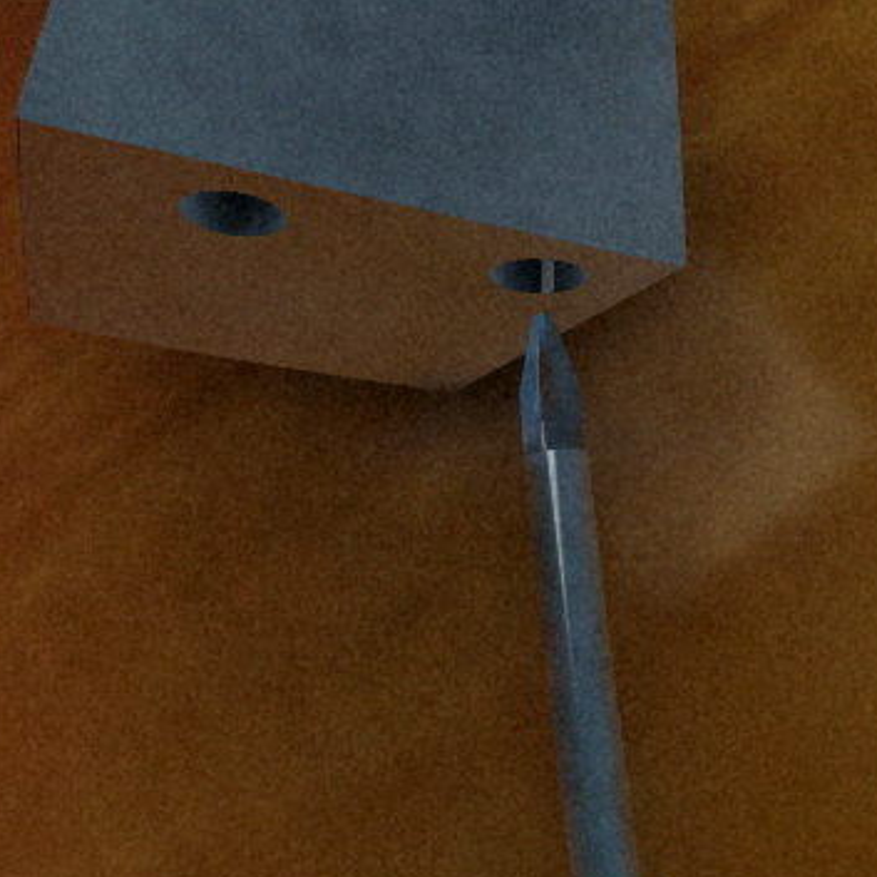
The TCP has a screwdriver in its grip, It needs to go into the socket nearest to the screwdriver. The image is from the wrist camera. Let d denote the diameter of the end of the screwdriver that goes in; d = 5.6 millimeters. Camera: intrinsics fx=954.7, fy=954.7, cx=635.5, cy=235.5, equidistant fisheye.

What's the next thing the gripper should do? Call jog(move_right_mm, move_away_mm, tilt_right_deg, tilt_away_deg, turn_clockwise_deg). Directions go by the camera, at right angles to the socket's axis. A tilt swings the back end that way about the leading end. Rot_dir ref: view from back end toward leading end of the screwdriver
jog(-0.3, 5.3, -5, 0, 0)
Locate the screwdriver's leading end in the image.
(541, 314)
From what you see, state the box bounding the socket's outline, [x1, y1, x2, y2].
[489, 258, 587, 293]
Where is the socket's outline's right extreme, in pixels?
(587, 277)
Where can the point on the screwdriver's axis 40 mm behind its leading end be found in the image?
(591, 764)
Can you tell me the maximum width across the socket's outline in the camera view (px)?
98 px
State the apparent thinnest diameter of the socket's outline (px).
35 px
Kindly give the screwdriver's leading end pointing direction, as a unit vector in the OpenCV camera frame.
[-0.12, -0.92, 0.38]
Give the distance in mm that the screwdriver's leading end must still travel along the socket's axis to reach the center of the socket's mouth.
5.7 mm
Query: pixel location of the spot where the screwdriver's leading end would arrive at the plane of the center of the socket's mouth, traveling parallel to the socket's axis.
(542, 256)
